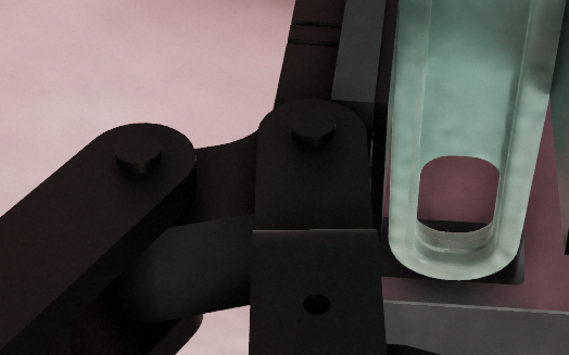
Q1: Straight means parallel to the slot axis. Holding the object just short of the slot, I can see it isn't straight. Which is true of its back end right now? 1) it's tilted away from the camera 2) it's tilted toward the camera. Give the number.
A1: 1
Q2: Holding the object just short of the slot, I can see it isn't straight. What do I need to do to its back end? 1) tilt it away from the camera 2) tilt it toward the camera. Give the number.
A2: 2
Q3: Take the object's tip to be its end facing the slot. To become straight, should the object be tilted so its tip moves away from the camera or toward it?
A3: It should be tilted so its tip moves away from the camera.
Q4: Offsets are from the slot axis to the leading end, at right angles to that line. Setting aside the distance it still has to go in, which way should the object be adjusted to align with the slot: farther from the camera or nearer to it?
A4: Farther
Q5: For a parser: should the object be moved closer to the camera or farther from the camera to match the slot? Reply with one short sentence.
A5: It should be moved farther from the camera.
